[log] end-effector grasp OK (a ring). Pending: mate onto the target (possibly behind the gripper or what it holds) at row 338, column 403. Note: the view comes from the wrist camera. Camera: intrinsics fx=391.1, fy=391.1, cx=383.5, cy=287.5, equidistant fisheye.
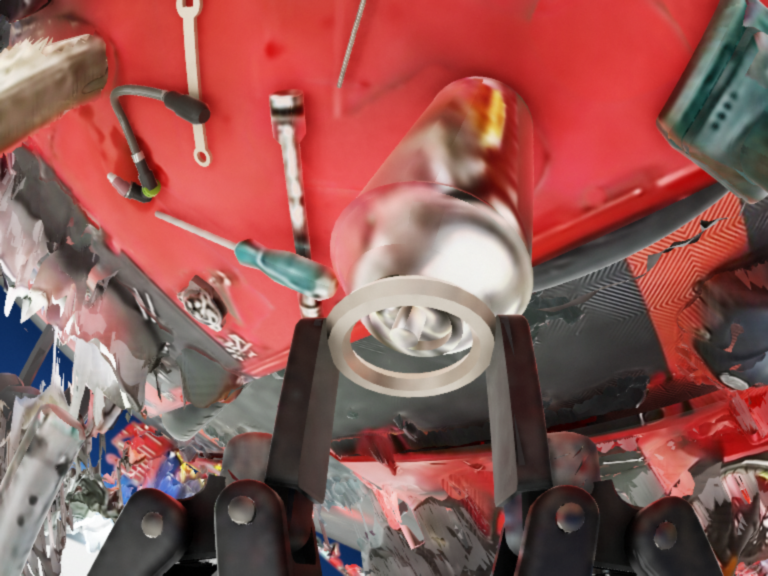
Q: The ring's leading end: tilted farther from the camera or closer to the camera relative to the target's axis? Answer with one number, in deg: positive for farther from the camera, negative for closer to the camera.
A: 4

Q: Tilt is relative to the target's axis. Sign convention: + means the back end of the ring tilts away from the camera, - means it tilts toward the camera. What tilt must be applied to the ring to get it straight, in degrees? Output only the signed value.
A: +4

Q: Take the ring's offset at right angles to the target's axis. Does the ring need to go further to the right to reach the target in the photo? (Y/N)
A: N

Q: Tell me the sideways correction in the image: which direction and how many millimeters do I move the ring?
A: Left, 1.6 mm

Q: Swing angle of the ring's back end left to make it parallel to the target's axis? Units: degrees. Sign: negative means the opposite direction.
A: 15

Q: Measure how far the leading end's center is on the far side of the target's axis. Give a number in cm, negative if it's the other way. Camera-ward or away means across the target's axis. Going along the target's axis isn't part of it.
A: -1.03

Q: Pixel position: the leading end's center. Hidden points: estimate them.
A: (411, 335)

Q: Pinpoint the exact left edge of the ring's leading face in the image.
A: (328, 321)

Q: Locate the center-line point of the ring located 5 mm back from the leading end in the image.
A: (411, 352)

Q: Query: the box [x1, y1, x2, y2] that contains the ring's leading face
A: [328, 272, 495, 381]

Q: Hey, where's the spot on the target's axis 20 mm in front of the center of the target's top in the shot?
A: (379, 399)

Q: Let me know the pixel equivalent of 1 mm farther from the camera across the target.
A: 2.3

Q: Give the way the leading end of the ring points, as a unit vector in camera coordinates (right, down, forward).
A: [0.06, -0.68, 0.73]

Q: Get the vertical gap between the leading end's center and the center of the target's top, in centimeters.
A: 0.64 cm

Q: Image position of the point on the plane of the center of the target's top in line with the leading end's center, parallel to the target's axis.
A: (418, 316)
